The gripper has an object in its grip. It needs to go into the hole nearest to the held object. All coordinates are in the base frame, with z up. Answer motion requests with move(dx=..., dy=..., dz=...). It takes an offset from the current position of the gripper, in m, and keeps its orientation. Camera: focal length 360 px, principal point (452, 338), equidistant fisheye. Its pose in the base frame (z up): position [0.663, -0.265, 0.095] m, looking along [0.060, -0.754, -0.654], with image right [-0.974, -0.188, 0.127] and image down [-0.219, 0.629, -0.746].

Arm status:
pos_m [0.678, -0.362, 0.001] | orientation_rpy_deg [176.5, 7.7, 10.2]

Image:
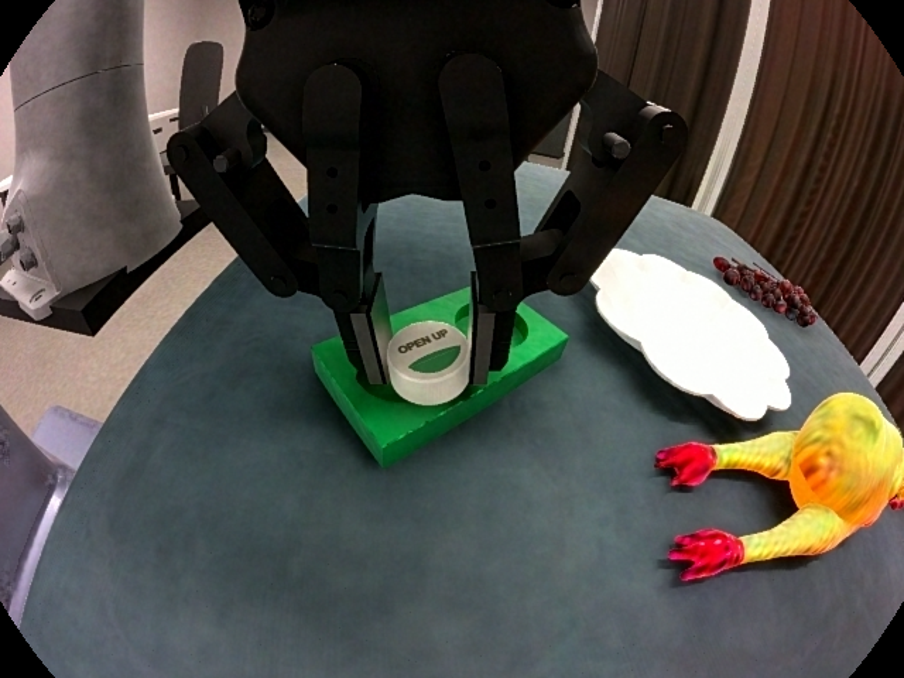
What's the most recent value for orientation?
[176.5, 7.7, 10.2]
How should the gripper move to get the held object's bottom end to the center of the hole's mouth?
move(dx=0.013, dy=-0.002, dz=-0.003)
